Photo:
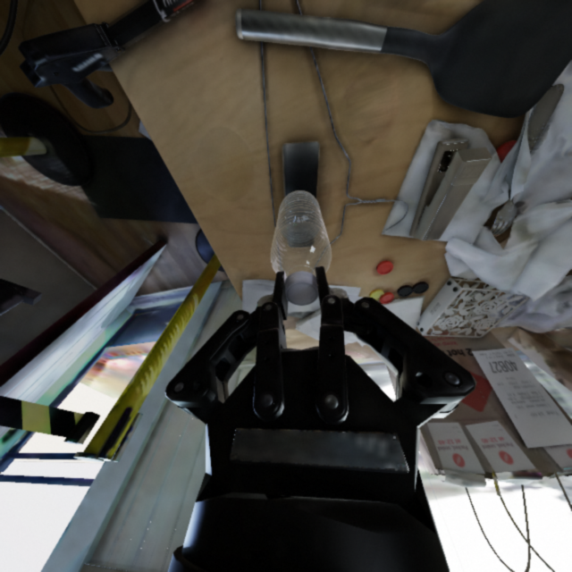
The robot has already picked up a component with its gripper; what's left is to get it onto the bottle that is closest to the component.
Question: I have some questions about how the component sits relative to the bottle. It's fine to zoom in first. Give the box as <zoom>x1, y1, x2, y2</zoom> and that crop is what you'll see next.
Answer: <zoom>250, 230, 350, 330</zoom>
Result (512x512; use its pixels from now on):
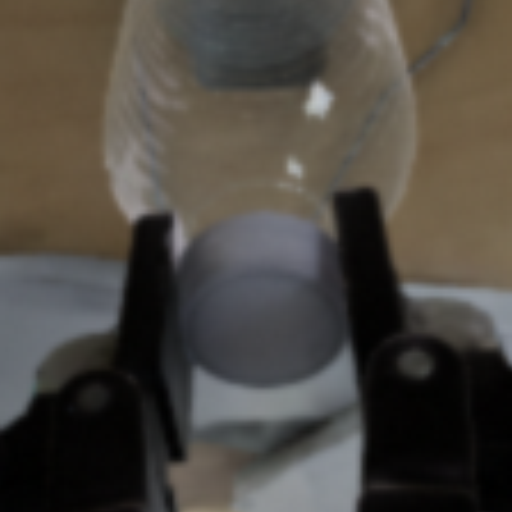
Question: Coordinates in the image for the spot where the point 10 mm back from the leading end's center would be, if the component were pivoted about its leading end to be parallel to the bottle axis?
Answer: [262, 322]
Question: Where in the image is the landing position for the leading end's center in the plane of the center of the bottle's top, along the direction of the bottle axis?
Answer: [260, 244]
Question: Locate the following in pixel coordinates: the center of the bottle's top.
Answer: [260, 251]
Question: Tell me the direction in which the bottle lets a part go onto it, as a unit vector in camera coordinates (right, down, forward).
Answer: [0.05, -0.64, 0.77]
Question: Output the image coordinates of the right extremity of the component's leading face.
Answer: [350, 279]
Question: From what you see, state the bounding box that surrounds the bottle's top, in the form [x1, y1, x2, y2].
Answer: [181, 184, 341, 311]
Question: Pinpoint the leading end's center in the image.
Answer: [261, 281]
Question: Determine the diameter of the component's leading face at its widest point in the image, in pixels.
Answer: 175
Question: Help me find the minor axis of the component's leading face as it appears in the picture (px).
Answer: 133
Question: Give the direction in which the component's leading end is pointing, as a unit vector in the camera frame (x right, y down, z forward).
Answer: [0.05, -0.65, 0.76]
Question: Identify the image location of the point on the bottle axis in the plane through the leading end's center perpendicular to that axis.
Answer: [261, 288]
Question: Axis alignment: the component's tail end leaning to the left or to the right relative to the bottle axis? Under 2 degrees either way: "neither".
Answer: neither
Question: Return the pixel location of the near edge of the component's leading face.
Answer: [259, 210]
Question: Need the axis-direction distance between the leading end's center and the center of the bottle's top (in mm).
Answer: 10.1
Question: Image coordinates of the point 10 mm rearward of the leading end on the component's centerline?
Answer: [262, 323]
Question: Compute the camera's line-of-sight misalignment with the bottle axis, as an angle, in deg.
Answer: 37
